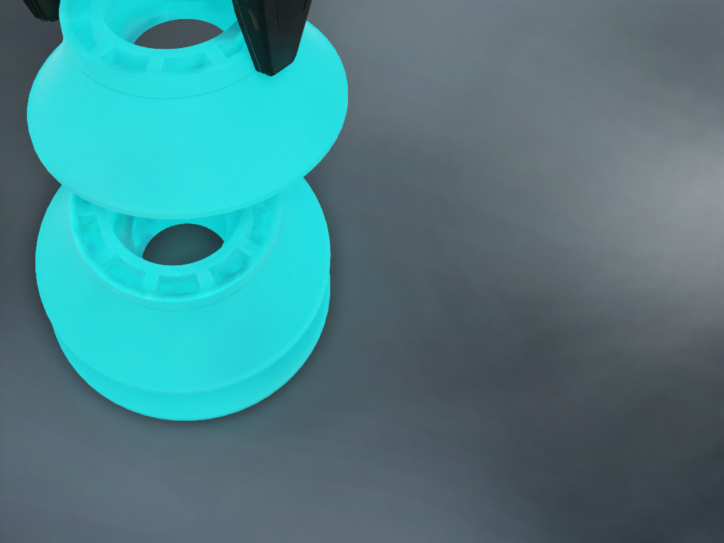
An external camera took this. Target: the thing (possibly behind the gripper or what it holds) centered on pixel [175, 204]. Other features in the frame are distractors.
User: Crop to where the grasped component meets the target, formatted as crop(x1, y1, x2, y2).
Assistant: crop(20, 0, 470, 450)
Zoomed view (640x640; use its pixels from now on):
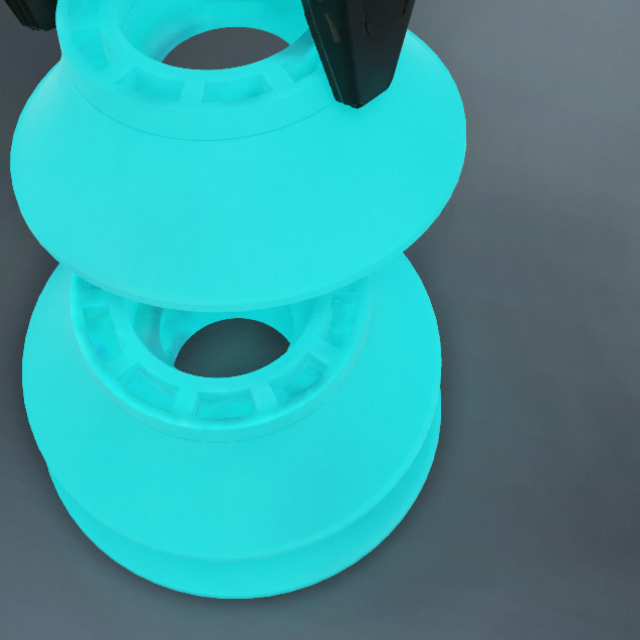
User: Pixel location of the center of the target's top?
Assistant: (220, 290)
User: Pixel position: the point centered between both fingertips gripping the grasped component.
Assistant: (180, 72)
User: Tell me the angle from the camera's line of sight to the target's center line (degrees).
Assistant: 26°
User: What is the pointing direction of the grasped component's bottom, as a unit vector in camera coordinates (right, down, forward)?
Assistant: [0.03, 0.64, 0.77]
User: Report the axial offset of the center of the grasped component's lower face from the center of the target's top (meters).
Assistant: 0.0119 m
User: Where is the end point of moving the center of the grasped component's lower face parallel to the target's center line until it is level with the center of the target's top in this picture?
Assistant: (245, 184)
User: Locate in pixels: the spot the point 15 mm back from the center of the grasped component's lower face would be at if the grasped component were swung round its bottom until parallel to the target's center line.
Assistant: (232, 86)
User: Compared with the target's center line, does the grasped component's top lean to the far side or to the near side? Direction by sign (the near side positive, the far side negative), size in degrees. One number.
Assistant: -17
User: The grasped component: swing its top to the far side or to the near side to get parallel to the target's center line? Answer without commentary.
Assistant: near side
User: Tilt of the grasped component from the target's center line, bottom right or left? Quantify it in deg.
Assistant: 0°
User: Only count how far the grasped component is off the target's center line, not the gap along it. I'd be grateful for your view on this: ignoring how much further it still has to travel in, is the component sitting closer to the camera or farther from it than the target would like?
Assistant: farther
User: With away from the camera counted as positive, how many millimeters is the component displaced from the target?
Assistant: 16.1 mm
